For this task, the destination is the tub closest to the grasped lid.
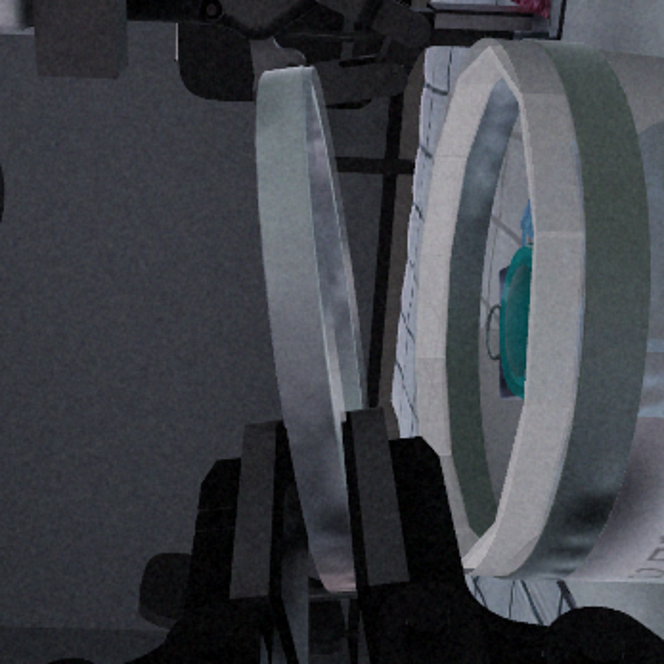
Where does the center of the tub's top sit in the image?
(460, 305)

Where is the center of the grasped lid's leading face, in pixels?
(350, 328)

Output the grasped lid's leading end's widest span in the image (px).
522

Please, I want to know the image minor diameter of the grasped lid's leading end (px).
27

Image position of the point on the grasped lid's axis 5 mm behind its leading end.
(325, 331)

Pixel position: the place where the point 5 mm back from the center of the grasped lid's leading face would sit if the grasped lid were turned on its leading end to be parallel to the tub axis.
(325, 327)

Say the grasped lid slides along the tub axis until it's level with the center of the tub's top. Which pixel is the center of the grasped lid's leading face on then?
(449, 332)

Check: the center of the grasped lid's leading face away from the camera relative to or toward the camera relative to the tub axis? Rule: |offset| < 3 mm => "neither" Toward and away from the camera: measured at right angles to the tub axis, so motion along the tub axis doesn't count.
away

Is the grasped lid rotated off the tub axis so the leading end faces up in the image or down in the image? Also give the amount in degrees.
9 degrees up

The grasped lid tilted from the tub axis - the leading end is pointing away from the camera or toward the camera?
toward

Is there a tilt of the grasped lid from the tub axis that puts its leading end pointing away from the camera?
no
